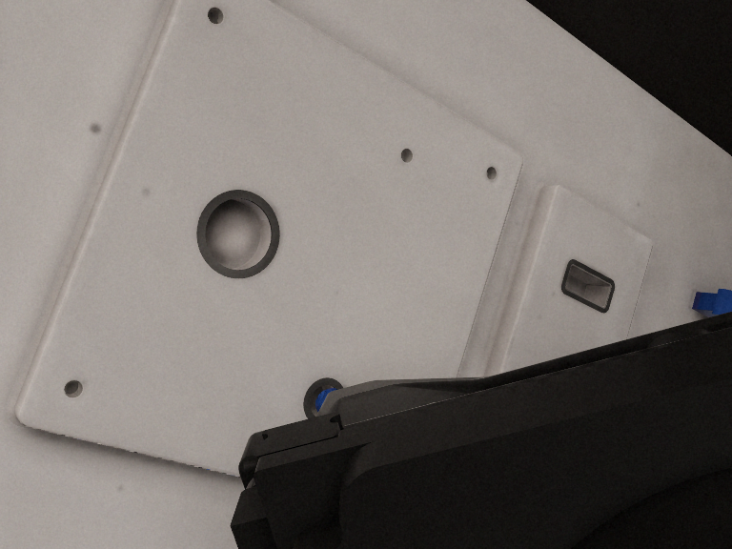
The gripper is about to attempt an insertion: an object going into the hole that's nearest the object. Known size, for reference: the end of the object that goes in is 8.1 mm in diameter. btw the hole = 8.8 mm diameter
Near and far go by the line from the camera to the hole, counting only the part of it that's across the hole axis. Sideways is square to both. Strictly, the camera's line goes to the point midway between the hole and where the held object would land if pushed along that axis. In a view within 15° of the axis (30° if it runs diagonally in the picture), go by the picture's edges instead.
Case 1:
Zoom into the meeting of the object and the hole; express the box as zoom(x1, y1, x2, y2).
zoom(270, 360, 370, 460)
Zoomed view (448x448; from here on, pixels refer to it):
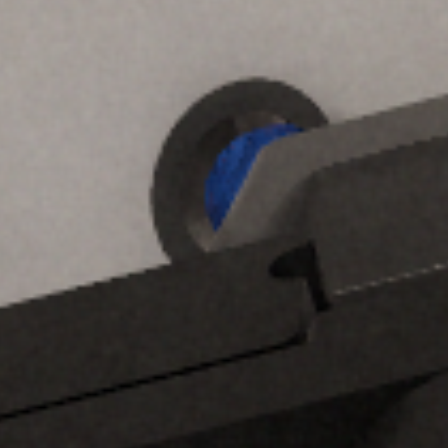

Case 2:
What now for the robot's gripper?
Swing the object's rear end 7° up in the image and 13° away from the camera, pivoting on its leading end. Then push it straight in.
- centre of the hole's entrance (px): (248, 186)
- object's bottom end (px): (274, 191)
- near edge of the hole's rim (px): (186, 162)
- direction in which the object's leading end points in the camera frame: [-0.29, -0.07, 0.95]
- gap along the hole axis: 3.4 mm
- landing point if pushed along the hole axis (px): (246, 180)
